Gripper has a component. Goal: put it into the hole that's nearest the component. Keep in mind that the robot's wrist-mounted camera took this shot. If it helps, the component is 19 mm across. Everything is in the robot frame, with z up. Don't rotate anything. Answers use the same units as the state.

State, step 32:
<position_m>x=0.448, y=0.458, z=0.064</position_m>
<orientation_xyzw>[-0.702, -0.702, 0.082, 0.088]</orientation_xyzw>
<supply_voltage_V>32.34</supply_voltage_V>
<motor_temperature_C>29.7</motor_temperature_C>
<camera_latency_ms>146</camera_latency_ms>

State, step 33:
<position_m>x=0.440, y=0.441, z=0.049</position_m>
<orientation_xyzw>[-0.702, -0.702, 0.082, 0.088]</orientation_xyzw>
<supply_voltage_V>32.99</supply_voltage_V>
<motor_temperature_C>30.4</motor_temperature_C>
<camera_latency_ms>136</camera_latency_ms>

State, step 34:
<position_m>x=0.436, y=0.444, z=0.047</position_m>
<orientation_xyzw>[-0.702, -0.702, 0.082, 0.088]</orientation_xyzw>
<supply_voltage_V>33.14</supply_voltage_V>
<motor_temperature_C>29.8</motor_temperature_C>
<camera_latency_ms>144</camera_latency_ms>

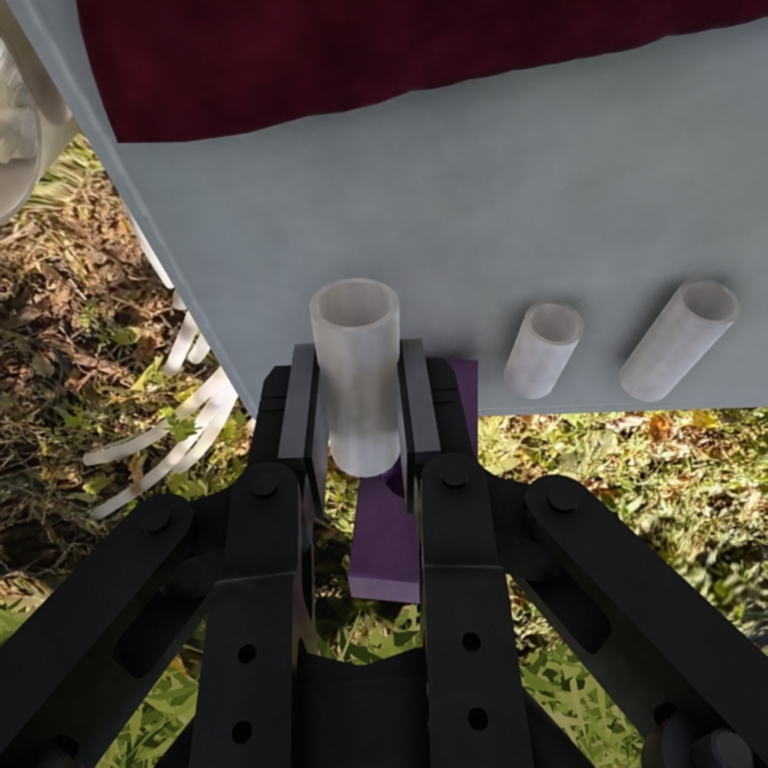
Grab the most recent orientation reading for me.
[-0.702, -0.702, 0.082, 0.088]
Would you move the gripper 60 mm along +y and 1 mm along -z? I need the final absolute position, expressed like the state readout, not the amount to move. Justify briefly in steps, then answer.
Now at x=0.436, y=0.444, z=0.047
Move by x=0.000, y=0.060, z=-0.001
x: 0.436 + 0.000 = 0.436
y: 0.444 + 0.060 = 0.504
z: 0.047 - 0.001 = 0.046
Final answer: x=0.436, y=0.504, z=0.046
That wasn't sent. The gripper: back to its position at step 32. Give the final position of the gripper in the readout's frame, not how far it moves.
x=0.448, y=0.458, z=0.064
